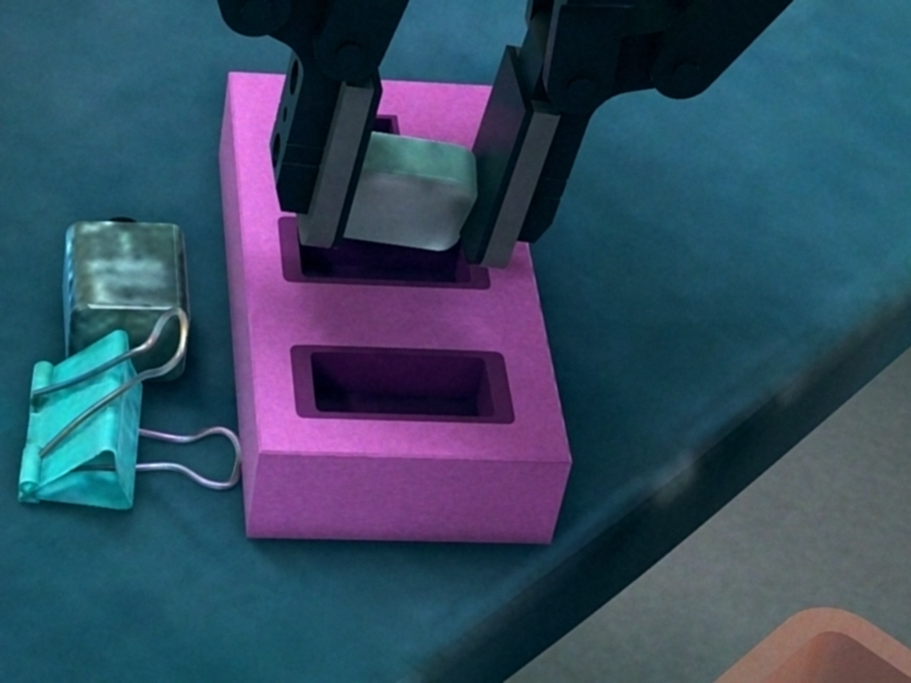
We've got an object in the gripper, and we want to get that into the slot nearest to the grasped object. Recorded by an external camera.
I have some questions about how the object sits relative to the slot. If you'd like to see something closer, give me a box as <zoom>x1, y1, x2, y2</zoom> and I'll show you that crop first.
<zoom>220, 30, 520, 330</zoom>
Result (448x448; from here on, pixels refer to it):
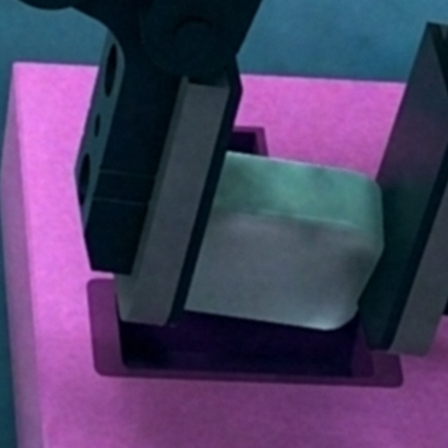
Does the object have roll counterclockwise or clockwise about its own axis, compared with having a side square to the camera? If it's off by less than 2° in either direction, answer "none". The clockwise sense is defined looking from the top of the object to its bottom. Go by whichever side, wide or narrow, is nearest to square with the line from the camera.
counterclockwise
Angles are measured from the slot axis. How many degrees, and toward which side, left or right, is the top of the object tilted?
8 degrees, right
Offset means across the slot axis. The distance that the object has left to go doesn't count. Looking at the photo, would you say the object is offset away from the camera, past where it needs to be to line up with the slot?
Yes
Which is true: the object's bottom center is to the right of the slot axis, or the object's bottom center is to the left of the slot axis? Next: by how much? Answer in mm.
0.6 mm left
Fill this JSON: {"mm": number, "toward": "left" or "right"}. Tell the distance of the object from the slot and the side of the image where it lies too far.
{"mm": 0.6, "toward": "left"}
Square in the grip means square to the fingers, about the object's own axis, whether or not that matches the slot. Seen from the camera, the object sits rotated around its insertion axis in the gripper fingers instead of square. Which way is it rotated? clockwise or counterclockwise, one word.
clockwise
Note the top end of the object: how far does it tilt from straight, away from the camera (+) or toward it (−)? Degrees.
-11°
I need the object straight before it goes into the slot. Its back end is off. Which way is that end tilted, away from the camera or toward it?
Toward the camera.
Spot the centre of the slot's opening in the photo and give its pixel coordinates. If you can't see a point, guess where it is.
[244, 332]
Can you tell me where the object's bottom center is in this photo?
[247, 288]
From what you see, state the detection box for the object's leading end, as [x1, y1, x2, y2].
[149, 245, 344, 332]
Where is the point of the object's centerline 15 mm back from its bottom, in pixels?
[276, 218]
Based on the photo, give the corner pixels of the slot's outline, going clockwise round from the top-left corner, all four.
[114, 287], [361, 298], [375, 378], [122, 368]
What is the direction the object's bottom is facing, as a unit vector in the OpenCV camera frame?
[-0.27, 0.55, 0.79]
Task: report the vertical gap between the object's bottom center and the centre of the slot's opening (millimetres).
3.6
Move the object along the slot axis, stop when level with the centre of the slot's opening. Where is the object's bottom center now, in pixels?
[243, 309]
